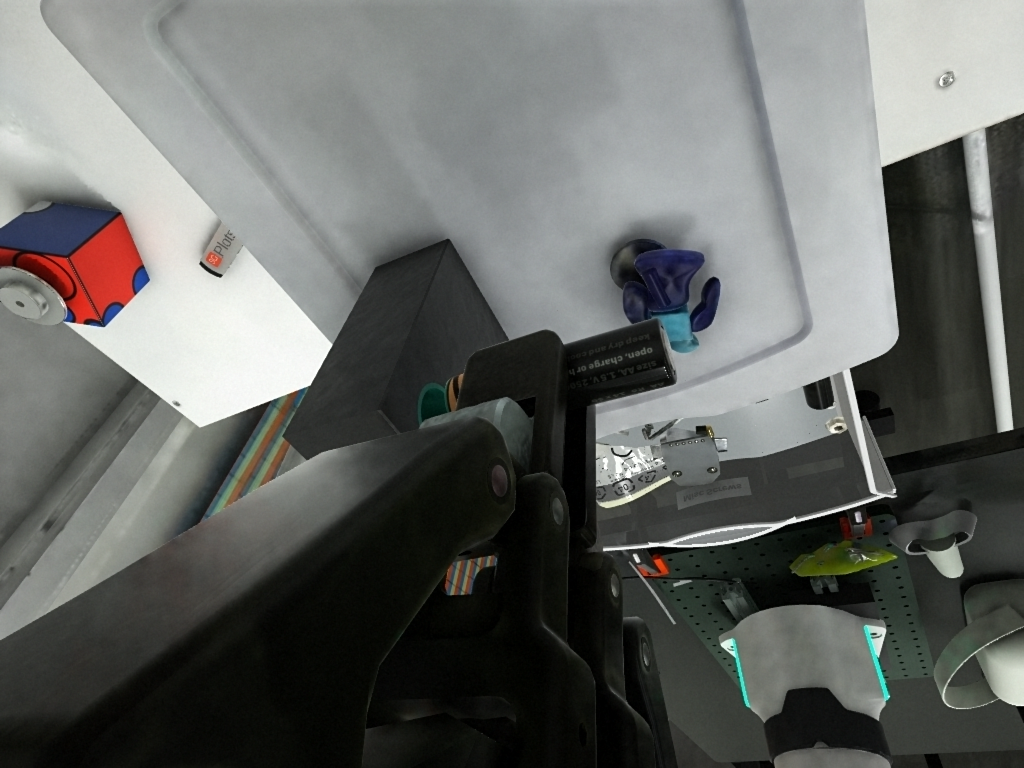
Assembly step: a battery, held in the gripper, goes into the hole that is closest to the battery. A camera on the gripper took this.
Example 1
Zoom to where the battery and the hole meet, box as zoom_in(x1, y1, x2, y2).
zoom_in(290, 210, 700, 620)
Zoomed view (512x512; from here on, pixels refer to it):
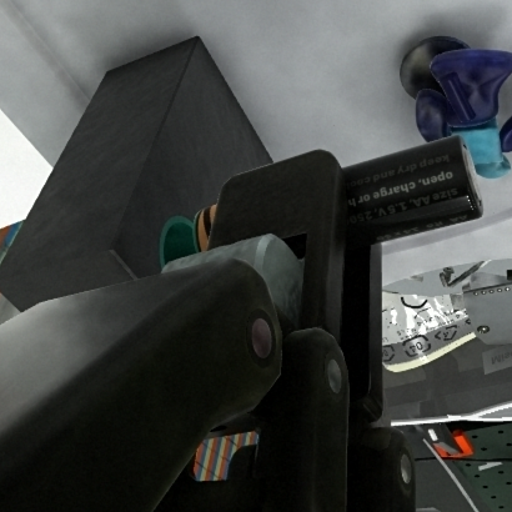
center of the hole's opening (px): [188, 264]
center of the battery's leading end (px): [205, 247]
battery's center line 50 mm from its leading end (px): [469, 175]
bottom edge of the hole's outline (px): [199, 306]
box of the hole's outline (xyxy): [163, 222, 210, 306]
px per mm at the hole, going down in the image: 4.9
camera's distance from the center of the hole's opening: 14.8 cm
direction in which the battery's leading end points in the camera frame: [-0.90, 0.25, 0.37]
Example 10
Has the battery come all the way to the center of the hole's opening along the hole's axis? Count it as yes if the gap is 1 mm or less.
no
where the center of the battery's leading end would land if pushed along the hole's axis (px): [164, 257]
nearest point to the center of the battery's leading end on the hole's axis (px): [227, 254]
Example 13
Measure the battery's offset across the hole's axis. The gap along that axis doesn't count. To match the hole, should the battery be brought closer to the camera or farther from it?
Farther
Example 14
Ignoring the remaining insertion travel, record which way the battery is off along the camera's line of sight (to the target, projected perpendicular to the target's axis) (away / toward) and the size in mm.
Toward, 8.3 mm
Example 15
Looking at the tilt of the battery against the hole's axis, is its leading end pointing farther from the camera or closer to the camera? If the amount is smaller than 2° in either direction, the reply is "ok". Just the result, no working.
ok
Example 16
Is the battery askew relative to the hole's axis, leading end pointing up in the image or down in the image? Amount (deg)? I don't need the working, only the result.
0°
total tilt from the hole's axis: 1°
